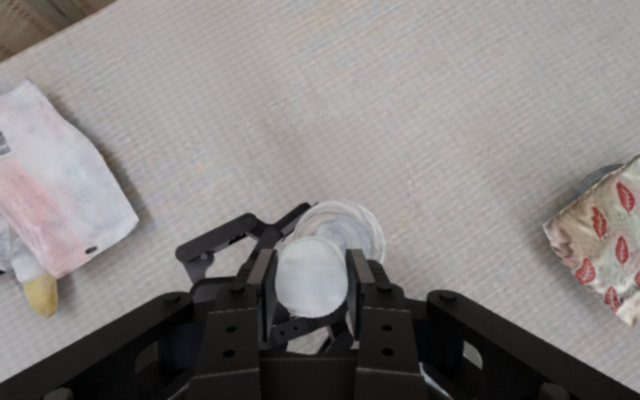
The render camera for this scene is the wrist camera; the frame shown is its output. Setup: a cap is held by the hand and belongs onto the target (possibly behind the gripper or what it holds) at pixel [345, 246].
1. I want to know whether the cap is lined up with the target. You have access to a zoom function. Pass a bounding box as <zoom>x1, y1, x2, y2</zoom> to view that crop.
<zoom>220, 160, 420, 360</zoom>
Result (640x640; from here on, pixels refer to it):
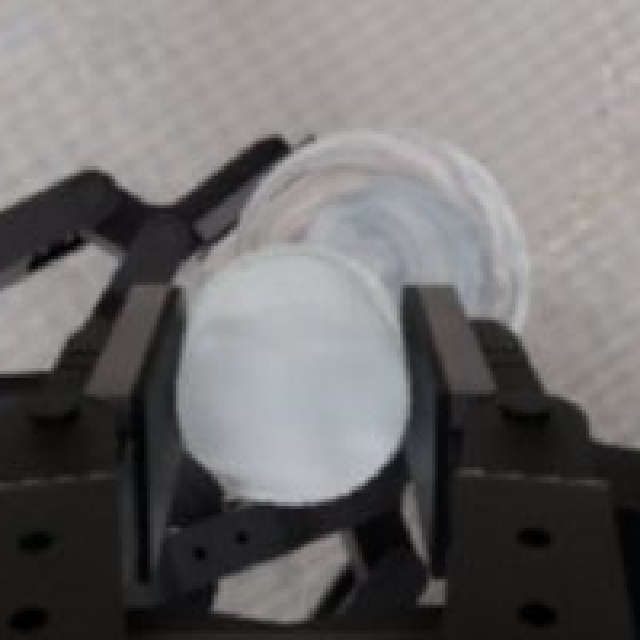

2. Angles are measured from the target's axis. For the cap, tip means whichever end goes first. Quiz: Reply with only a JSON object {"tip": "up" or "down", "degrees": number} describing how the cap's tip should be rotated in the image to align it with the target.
{"tip": "down", "degrees": 25}

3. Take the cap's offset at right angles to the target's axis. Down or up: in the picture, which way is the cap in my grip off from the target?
down

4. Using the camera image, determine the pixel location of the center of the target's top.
[400, 275]

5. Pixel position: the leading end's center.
[293, 346]

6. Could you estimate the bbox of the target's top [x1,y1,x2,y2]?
[317, 193, 482, 359]

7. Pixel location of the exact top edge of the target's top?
[399, 192]

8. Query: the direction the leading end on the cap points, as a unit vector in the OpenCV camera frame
[0.00, -0.29, 0.96]

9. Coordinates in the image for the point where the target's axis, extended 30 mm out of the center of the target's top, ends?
[422, 275]

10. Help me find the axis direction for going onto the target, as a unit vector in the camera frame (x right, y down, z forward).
[-0.03, 0.13, 0.99]

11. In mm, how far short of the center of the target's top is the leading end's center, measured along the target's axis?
Can't tell exactly from nearly end-on: probably 3 to 22 mm. A look from the side would settle it.

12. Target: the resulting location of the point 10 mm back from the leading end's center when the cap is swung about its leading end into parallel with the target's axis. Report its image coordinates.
[294, 350]

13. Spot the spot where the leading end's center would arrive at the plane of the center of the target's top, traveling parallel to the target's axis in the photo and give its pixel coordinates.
[293, 341]
